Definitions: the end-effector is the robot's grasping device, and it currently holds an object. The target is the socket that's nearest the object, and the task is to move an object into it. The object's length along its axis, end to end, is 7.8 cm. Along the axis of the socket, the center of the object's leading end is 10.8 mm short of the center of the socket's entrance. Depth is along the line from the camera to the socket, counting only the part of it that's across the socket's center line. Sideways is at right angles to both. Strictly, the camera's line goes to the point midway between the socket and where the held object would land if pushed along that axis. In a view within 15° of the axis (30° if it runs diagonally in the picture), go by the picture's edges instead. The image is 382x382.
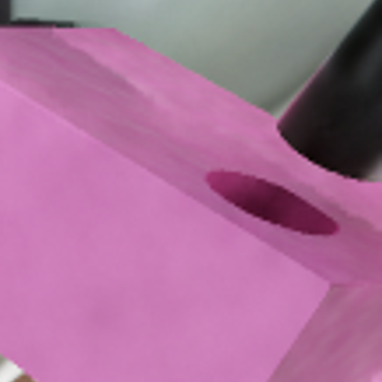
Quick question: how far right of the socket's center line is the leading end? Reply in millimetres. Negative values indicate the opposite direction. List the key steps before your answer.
Leading end at x=334, y=148, socket at x=271, y=202
Gap along the axis ≈ 10.8 mm
Pushed straight in, it lands at x=293, y=210
Its miss has a component of 23.6 px right
Scale that way ≈ 7.79 px/mm
Offset = 23.6 / 7.79 = 3.0 mm
Final answer: 3.0
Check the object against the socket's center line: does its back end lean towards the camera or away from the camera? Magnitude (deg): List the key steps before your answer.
If it were straight, the object would be seen about 75° from end-on
It's seen about 65° from end-on
Its back end leans 75 - 65 = 10° towards the camera, so its leading end points away from the camera
Final answer: towards, 10°
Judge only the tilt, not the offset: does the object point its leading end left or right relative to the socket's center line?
left
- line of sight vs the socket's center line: 73°
